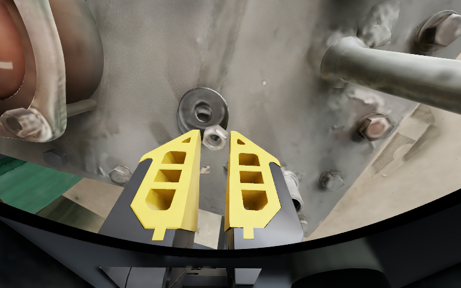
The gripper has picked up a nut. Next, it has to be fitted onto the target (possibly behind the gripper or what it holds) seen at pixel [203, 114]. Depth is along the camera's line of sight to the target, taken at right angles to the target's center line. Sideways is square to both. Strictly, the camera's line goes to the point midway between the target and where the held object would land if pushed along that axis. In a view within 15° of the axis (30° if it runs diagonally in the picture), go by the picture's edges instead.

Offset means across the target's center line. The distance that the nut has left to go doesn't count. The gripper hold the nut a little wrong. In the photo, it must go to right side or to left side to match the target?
Left side
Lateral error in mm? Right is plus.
16.4 mm
